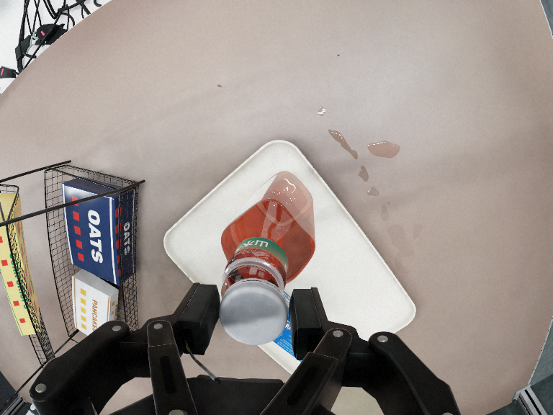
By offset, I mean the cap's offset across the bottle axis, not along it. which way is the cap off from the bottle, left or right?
right
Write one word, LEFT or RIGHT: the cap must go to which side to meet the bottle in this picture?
LEFT
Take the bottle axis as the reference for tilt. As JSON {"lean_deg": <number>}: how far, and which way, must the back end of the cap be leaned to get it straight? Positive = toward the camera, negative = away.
{"lean_deg": -11}
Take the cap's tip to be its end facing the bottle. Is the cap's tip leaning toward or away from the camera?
It's leaning away from the camera.
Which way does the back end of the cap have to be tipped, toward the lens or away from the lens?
Away from the lens
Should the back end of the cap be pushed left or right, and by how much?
Left, 3°
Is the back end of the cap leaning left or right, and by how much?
Right, 3°
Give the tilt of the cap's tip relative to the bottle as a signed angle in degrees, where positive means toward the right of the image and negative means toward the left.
-3°
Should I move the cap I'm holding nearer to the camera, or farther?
I should move it nearer.
